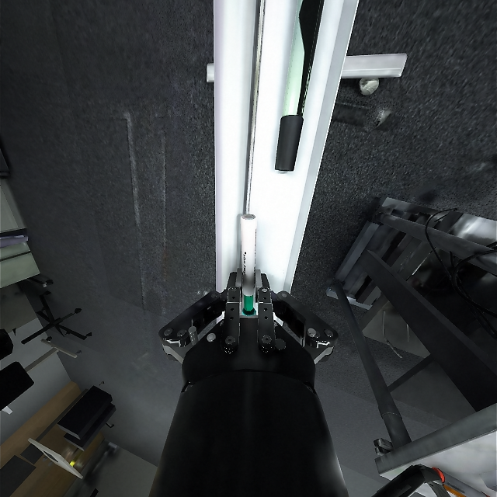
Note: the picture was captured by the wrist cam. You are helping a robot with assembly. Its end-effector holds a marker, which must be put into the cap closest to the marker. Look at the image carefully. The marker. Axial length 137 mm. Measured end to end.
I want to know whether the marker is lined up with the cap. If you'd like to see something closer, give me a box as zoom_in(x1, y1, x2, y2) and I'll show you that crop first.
zoom_in(190, 250, 290, 350)
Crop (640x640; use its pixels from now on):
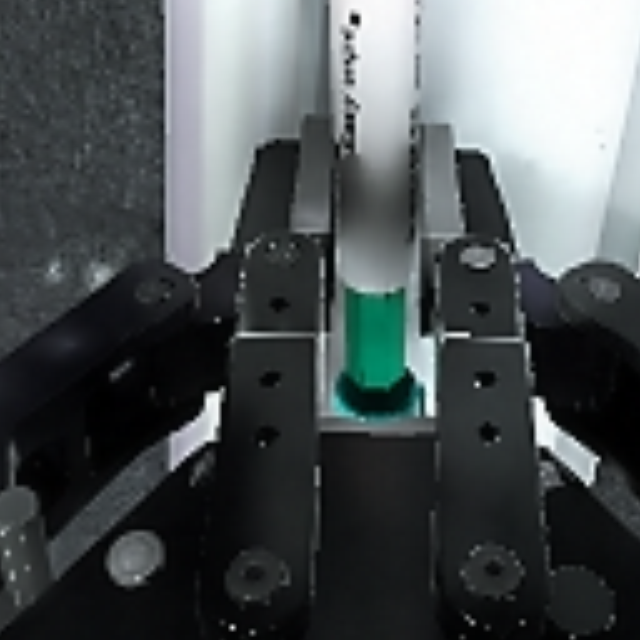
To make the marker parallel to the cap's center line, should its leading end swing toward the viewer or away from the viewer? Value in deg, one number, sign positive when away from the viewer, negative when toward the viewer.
-9.0
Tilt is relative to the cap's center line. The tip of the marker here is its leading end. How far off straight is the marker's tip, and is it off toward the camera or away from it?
9.0°, away from the camera
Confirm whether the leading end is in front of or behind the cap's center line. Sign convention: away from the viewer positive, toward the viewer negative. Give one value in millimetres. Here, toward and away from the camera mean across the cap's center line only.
4.0
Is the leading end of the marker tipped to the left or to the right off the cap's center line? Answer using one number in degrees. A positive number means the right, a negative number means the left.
0.1
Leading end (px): (375, 363)
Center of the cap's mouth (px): (376, 387)
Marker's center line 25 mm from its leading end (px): (375, 287)
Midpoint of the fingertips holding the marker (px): (376, 159)
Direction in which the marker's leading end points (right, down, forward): [0.00, 0.84, 0.54]
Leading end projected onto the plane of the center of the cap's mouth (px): (375, 373)
